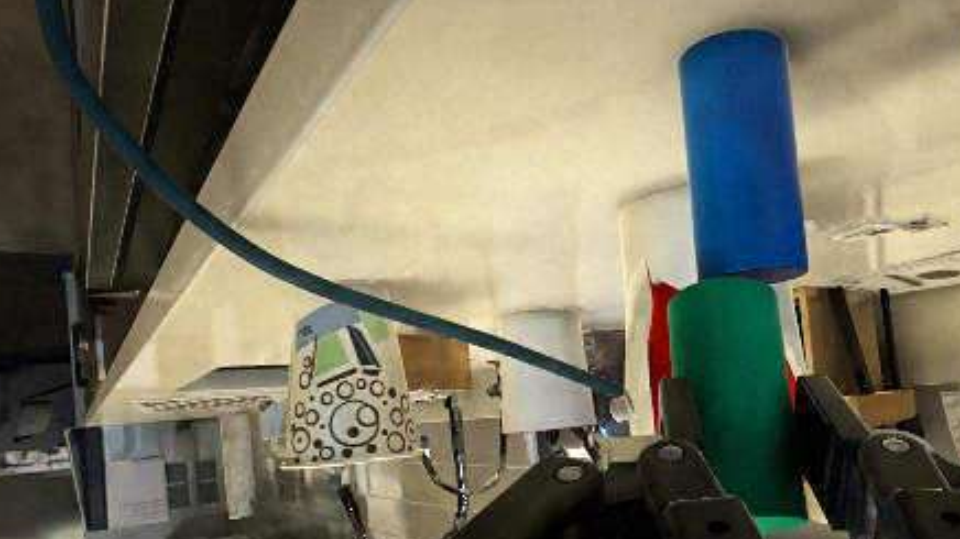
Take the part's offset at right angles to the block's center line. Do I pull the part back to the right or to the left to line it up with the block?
right
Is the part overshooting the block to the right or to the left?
left
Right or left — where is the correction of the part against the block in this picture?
Right
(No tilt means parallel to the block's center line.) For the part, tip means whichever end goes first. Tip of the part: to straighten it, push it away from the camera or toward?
Toward
